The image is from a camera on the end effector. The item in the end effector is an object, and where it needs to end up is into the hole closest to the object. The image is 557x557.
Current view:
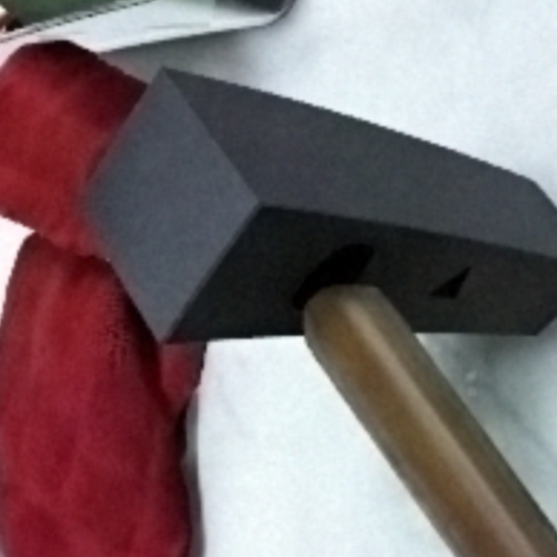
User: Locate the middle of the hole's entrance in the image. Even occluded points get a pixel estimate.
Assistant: (332, 277)
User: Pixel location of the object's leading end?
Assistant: (330, 301)
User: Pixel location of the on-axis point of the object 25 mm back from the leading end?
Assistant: (403, 402)
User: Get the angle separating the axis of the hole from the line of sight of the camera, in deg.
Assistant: 62°
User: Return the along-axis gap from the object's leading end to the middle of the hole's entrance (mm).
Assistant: 2.6 mm
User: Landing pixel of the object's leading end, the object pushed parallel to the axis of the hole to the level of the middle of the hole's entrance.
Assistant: (323, 291)
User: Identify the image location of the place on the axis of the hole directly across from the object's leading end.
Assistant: (339, 286)
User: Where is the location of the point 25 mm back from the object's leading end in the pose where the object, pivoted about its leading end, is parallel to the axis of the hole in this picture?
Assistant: (403, 400)
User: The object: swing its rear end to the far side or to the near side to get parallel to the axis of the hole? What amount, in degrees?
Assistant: near side, 1°
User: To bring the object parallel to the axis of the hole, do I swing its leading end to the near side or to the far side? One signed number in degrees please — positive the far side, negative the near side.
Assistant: 1
